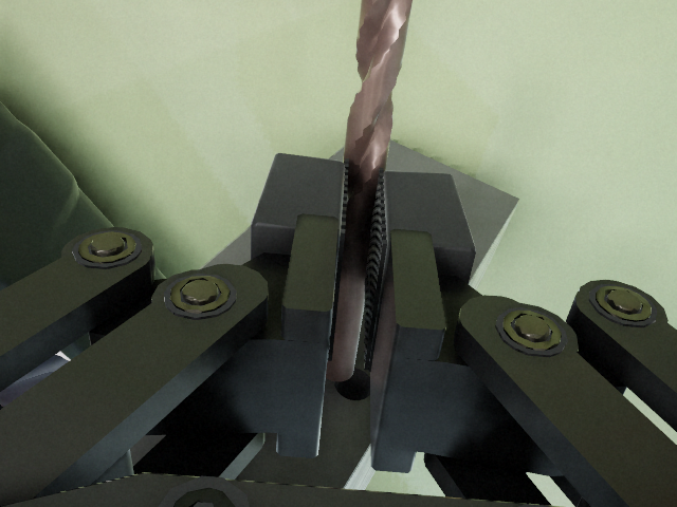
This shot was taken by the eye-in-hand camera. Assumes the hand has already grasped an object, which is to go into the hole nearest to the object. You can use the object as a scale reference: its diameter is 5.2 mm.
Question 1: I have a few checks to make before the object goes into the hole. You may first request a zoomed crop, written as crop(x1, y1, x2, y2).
crop(240, 180, 490, 430)
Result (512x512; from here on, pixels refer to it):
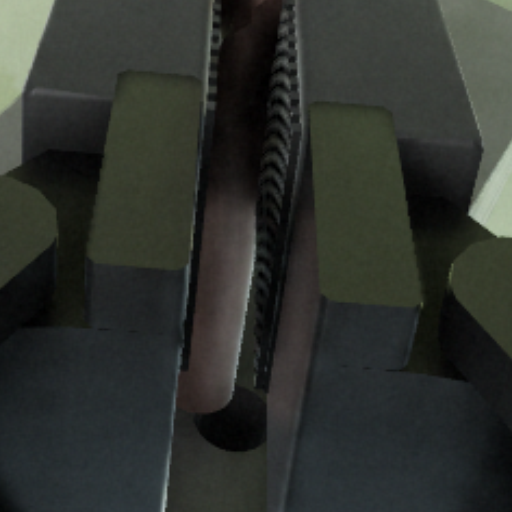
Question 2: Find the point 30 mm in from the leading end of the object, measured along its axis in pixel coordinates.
[246, 33]
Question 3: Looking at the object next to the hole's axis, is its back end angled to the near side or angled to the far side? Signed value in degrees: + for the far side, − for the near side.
7
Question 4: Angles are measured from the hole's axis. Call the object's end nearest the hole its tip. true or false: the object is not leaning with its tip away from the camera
true
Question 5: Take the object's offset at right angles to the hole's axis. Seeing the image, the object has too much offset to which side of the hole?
The left
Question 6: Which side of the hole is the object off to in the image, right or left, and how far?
Left, 3.1 mm
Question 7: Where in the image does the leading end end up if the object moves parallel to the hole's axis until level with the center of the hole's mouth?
[193, 401]
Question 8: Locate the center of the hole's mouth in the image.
[232, 417]
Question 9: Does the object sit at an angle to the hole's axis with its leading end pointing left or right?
right
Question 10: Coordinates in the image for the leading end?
[197, 387]
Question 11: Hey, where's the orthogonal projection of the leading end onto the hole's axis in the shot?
[237, 403]
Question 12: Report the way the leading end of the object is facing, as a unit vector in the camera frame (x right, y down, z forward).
[-0.10, 0.82, 0.56]
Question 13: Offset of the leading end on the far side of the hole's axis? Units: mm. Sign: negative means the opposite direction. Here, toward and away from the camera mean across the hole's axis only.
0.3
